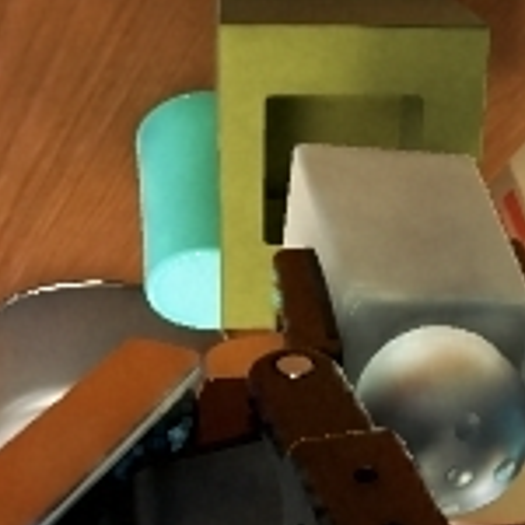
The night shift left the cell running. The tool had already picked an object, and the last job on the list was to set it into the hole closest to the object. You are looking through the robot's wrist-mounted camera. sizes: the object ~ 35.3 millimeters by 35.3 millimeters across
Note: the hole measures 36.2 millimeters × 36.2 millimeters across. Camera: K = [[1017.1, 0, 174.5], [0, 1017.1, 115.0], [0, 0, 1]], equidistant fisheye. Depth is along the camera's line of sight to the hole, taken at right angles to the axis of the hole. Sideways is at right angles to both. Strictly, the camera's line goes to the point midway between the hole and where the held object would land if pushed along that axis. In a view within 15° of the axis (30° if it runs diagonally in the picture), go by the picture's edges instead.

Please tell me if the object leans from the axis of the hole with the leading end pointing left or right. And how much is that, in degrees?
left, 1°

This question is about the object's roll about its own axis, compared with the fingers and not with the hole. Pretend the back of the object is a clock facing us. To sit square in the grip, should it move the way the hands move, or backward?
It should move backward, 6°.

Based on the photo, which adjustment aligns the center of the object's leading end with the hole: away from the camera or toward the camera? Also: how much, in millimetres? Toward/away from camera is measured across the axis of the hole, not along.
toward, 0.8 mm

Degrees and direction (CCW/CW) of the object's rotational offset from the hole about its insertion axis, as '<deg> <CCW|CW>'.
5 CW

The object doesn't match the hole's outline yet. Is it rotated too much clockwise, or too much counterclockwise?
It's rotated too much clockwise.

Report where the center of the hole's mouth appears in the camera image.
x=342, y=171

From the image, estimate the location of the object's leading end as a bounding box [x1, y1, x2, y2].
[274, 140, 473, 316]

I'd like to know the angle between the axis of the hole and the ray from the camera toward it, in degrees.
21°

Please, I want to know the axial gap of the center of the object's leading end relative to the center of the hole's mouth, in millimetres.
35.7 mm

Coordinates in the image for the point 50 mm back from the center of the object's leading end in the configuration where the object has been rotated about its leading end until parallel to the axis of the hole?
x=415, y=360

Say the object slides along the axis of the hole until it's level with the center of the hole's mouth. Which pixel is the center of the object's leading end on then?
x=352, y=172

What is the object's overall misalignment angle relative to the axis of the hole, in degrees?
1°
